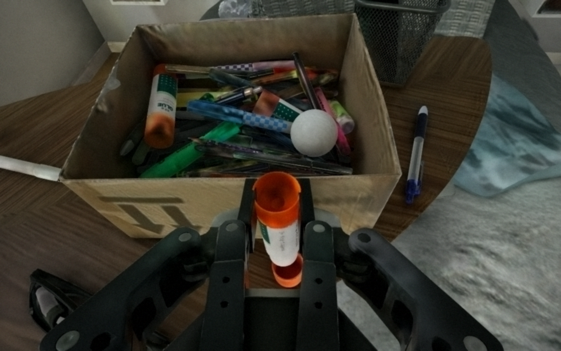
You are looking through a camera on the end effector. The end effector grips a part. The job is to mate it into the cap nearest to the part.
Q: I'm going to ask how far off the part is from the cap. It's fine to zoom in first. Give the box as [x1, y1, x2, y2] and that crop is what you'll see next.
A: [230, 200, 340, 310]
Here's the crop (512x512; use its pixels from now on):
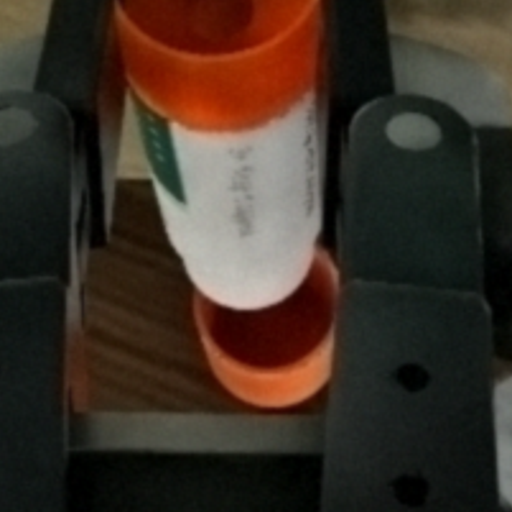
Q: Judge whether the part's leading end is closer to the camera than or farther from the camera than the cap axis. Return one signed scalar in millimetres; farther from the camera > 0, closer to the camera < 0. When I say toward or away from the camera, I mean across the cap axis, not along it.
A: 8.6
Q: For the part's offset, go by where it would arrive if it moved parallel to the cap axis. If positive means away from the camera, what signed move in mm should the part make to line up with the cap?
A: -8.6 mm
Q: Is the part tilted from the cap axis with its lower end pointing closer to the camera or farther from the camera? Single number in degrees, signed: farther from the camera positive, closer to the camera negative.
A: 1
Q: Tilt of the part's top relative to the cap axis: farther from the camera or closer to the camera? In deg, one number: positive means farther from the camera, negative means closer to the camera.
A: -1
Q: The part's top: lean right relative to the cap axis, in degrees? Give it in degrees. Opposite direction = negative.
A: 1
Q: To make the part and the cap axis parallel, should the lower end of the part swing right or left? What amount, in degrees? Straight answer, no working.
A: right, 1°
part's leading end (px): (247, 241)
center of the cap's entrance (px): (268, 297)
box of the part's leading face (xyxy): [181, 177, 314, 309]
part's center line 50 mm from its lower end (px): (234, 128)
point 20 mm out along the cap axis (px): (263, 259)
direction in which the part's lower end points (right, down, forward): [0.05, 0.55, 0.83]
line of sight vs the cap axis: 17°
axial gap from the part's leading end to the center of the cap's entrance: 5.1 mm
